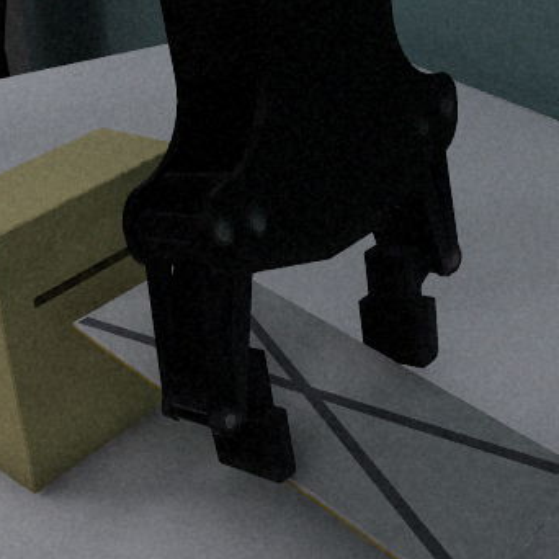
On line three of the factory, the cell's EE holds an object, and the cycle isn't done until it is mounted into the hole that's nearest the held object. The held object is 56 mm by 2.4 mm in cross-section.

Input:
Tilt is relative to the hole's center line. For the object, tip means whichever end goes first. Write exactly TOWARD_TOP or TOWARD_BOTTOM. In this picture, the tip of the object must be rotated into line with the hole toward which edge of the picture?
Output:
TOWARD_BOTTOM
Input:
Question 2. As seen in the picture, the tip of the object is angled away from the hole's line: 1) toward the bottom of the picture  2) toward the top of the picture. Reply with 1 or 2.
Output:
2
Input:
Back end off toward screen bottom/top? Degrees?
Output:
Toward screen bottom, 10°
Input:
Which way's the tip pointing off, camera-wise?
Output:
Toward the camera.
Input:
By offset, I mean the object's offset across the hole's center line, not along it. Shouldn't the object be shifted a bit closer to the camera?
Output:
Yes
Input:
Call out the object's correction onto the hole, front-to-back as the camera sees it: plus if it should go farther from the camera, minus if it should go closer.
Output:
-1.2 mm
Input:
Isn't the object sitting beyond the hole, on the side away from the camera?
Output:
Yes
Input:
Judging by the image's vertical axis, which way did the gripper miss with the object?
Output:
Down
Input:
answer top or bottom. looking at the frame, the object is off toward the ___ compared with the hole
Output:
bottom
